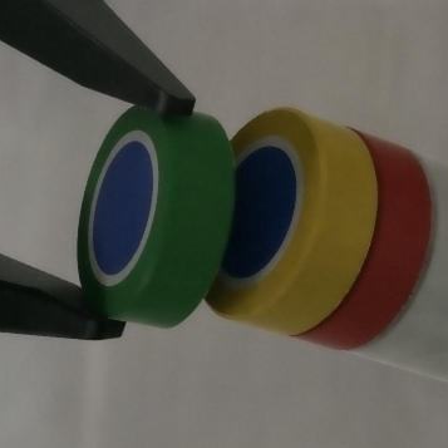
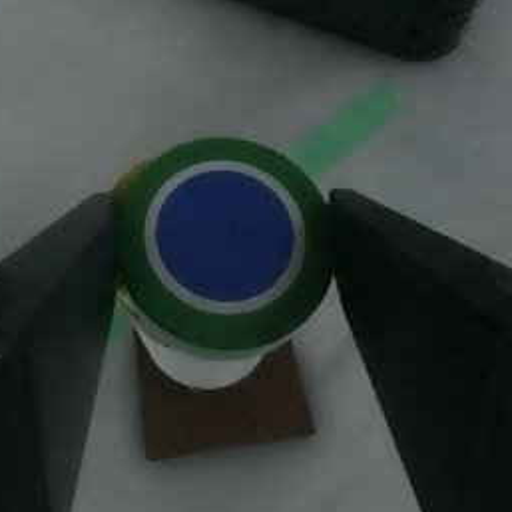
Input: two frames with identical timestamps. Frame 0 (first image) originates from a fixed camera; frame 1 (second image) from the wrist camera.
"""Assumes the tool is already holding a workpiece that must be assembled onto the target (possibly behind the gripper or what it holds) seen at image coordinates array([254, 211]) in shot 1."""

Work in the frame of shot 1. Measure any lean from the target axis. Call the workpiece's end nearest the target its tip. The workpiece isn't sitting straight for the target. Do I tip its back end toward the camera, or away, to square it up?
Toward

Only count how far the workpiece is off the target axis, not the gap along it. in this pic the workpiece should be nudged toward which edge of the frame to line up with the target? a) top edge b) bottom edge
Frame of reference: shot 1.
a

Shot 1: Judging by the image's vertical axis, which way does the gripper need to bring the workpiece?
Up

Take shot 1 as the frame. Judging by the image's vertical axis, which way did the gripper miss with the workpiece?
Down

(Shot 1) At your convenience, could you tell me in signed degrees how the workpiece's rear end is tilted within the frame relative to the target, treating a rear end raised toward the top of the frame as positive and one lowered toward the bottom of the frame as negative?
-5°

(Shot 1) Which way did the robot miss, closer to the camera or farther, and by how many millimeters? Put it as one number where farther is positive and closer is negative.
+11.6 mm
